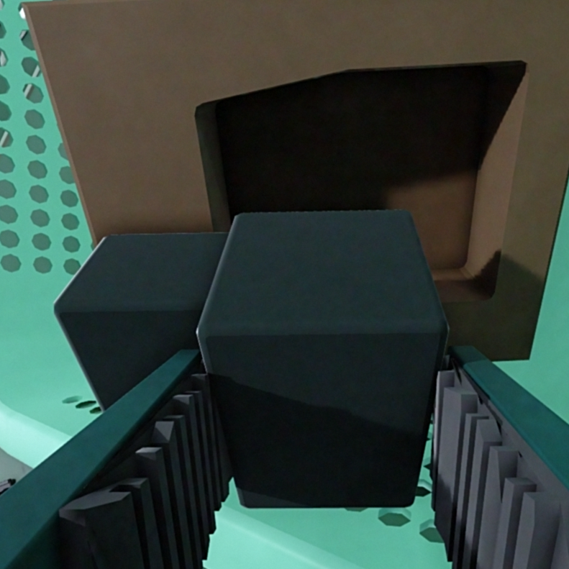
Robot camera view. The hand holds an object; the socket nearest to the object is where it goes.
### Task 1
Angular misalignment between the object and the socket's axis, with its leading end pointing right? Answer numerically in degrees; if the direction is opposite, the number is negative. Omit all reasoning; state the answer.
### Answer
1

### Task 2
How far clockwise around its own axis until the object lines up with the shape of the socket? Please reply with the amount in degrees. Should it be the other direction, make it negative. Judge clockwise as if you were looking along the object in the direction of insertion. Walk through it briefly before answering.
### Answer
Across its leading end, its midline runs from [130, 309] to [402, 305]
Matched to the socket, that would run from [131, 312] to [402, 303]
So it's rolled about 1° clockwise
Answer: -1

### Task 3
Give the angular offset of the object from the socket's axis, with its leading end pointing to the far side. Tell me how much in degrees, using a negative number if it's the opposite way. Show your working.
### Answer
If it were straight, the object would be seen about 24° from end-on
It's seen about 35° from end-on
Its tail end leans 35 - 24 = 11° to the far side, so its leading end points to the near side
Answer: -11

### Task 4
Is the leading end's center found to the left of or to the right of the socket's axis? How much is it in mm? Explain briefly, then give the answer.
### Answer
Leading end at [265, 307], socket at [359, 202]
Gap along the axis ≈ 5.1 mm
Pushed straight in, it lands at [267, 298]
Its miss has a component of 93.1 px left
Scale that way ≈ 4.44 px/mm
Offset = 93.1 / 4.44 = 21.0 mm
Answer: 21.0 mm left

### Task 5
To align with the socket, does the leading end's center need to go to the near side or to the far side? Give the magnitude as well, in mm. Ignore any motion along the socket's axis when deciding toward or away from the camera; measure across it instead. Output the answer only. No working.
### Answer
21.9 mm to the near side

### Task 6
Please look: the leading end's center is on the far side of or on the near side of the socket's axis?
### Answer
Far side

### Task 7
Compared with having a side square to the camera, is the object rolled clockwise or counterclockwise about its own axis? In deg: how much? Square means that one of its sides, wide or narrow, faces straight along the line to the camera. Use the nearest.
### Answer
14 degrees counterclockwise

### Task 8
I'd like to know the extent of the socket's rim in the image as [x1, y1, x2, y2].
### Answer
[196, 60, 523, 306]

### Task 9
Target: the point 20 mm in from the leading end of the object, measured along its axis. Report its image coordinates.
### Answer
[255, 366]

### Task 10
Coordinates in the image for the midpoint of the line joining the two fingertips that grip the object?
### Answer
[326, 415]

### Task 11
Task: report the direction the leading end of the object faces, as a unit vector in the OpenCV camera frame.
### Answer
[0.01, -0.67, 0.75]

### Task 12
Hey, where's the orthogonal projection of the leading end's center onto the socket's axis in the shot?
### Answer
[362, 207]
